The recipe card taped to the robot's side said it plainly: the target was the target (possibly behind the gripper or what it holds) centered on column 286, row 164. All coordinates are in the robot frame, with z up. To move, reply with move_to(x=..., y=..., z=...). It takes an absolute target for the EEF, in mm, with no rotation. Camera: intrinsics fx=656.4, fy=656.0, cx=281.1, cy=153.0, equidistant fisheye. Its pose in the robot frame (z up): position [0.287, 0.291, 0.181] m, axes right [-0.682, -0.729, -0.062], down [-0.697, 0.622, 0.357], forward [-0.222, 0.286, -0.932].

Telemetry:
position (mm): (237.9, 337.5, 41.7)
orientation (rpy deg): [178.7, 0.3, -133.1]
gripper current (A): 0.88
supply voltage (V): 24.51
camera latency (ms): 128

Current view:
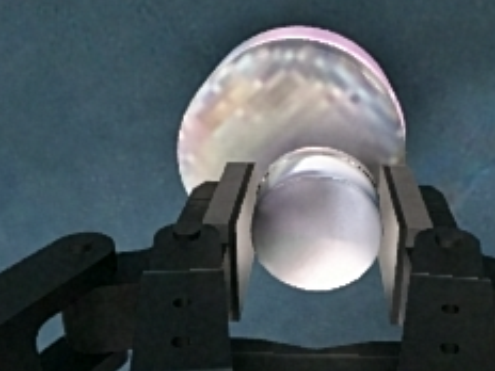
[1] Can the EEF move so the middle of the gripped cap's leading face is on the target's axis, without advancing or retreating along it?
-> move_to(x=248.2, y=339.2, z=41.7)

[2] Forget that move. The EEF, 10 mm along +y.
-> move_to(x=237.9, y=347.5, z=41.7)
